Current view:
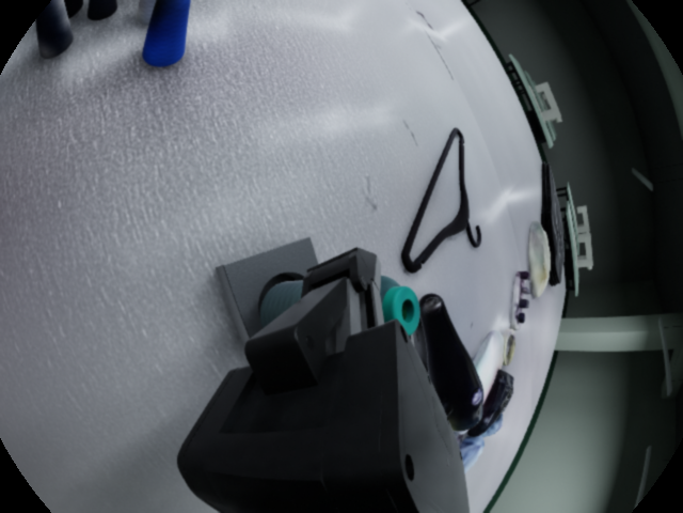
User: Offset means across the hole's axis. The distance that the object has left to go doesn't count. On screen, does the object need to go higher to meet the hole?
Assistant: Yes
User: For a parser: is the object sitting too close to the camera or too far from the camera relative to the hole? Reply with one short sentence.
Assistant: It is too close to the camera.
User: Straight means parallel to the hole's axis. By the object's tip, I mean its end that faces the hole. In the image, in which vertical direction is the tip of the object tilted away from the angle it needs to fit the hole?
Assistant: Down
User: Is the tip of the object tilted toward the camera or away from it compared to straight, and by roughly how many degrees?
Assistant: Toward the camera, 6.9°
